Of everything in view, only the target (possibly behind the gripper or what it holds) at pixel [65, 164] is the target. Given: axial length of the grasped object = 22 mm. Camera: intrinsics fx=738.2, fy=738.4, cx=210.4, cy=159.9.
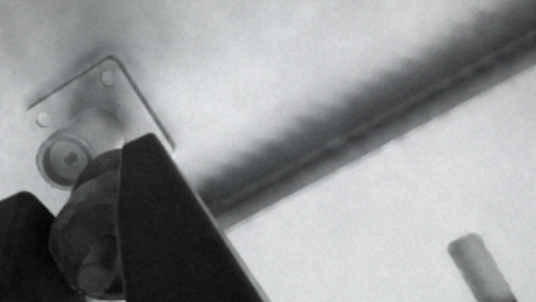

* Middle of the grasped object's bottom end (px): x=130, y=199
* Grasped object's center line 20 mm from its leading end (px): x=97, y=269
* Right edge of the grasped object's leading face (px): x=186, y=201
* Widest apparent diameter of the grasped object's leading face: 112 px
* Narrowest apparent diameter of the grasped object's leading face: 102 px
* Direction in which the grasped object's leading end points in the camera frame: [0.07, -0.31, 0.95]
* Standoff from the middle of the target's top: 1 mm
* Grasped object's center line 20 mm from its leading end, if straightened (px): x=82, y=266
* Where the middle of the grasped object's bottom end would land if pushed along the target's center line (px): x=133, y=196
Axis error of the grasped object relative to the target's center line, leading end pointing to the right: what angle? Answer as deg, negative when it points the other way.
-4.7
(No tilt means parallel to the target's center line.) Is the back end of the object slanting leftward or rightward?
It slants rightward.
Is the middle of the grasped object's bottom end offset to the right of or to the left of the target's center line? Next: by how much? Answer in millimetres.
Right, 9 mm
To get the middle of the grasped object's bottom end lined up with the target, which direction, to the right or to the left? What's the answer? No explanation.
Left
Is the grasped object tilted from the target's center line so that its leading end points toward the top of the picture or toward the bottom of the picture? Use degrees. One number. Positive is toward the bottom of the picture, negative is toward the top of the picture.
-0.9
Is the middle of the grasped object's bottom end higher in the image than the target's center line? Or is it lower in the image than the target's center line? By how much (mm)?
Lower, 4 mm
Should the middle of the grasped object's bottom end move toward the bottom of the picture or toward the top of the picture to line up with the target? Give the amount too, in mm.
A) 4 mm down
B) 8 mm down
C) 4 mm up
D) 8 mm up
C
